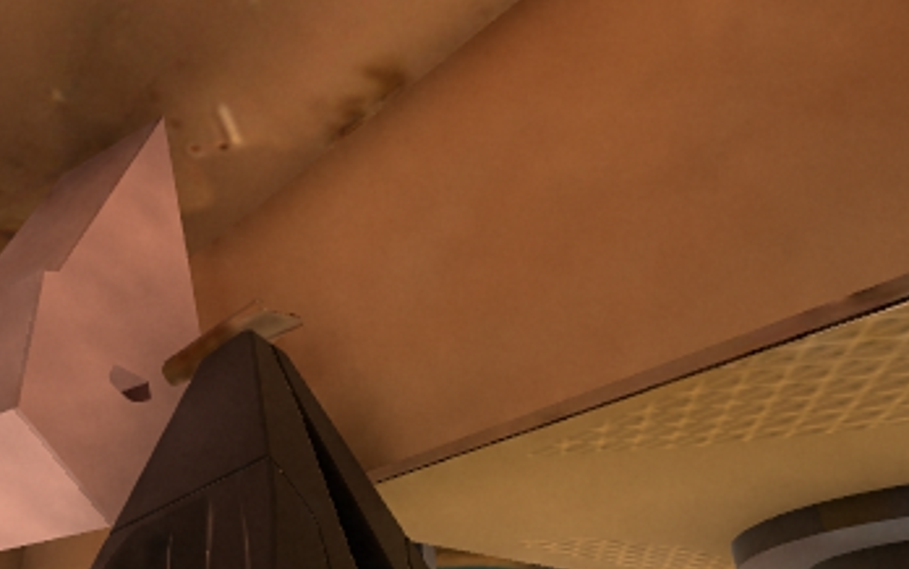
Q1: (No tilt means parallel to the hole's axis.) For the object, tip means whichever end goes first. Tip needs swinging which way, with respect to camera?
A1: Away from the camera.
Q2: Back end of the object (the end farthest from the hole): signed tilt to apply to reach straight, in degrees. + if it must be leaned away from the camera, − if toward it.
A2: -19°
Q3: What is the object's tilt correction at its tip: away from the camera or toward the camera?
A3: The tip needs 19° away from the camera.
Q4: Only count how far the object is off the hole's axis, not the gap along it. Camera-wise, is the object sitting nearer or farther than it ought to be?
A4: farther
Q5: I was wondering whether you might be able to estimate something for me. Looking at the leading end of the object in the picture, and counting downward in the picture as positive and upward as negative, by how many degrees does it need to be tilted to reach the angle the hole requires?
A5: -7°
